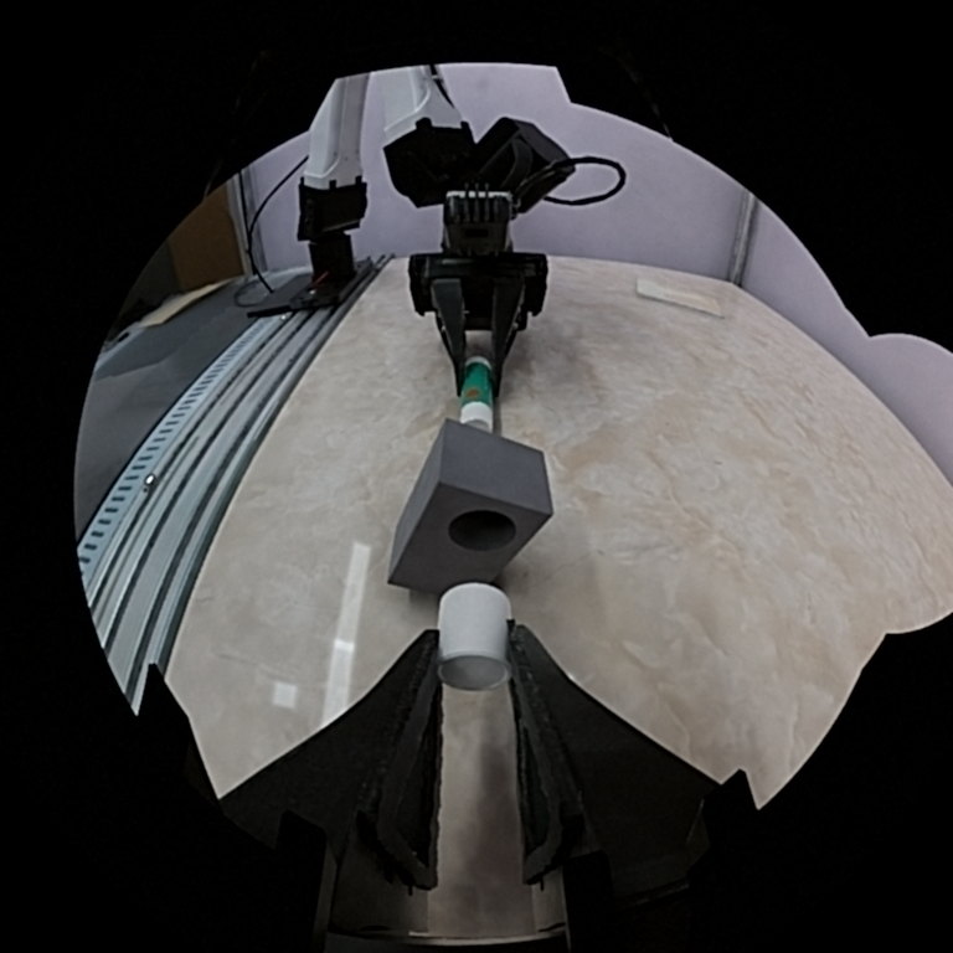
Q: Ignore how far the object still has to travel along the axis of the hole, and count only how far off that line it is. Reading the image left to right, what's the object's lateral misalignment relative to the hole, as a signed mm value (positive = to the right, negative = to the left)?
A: -1.9 mm
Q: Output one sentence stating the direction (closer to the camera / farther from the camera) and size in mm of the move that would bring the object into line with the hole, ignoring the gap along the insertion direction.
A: Move it 4.1 mm closer to the camera.
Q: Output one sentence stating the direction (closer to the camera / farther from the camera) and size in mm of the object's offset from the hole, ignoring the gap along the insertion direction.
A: The object is 4.1 mm farther from the camera.
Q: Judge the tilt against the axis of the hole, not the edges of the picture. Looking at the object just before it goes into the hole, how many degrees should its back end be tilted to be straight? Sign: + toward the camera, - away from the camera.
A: -16°
